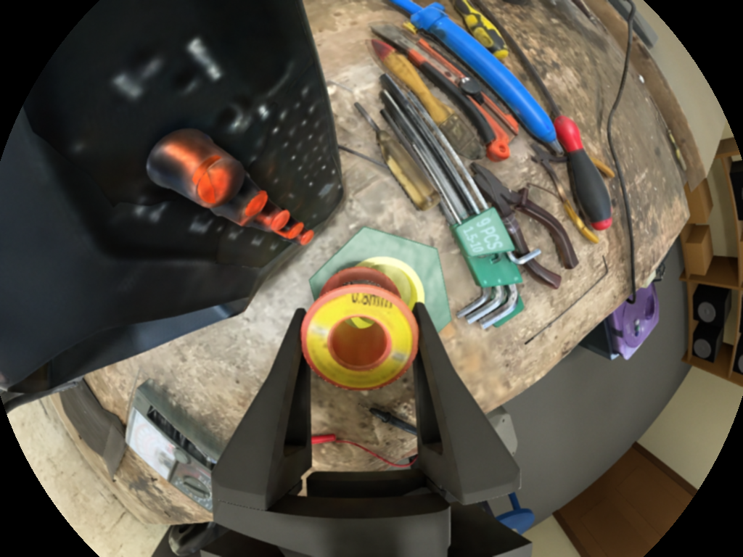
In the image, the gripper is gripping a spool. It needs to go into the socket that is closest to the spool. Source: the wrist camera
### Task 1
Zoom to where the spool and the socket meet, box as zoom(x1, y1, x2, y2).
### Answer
zoom(240, 180, 430, 370)
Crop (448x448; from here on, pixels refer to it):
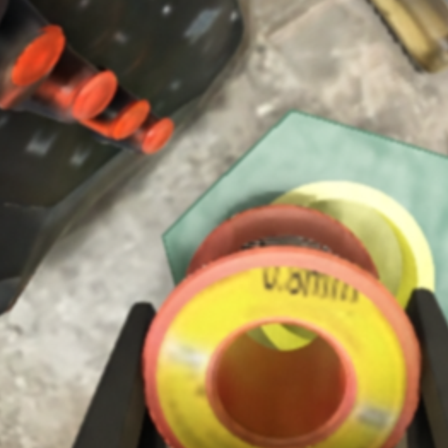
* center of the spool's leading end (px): (283, 304)
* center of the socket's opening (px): (335, 286)
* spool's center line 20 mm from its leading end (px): (280, 335)
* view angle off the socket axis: 11°
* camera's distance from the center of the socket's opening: 17.5 cm
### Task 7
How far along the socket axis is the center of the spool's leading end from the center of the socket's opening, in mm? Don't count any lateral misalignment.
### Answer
Hard to tell from nearly end-on: roughly 26 to 45 mm. A side view would help.
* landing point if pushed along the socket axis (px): (284, 281)
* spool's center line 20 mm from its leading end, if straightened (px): (281, 325)
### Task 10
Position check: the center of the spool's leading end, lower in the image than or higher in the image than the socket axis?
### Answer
higher
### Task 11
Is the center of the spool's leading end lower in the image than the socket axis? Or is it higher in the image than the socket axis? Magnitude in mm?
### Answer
1 mm higher
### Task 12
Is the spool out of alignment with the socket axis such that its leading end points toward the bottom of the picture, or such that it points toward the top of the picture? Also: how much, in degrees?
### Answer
6° up
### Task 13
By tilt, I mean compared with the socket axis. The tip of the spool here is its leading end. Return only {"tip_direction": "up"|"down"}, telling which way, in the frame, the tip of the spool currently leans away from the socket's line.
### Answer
{"tip_direction": "up"}
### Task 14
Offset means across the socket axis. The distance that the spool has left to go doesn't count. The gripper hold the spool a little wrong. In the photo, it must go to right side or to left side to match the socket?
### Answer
Right side
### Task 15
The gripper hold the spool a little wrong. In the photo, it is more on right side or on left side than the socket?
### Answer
Left side
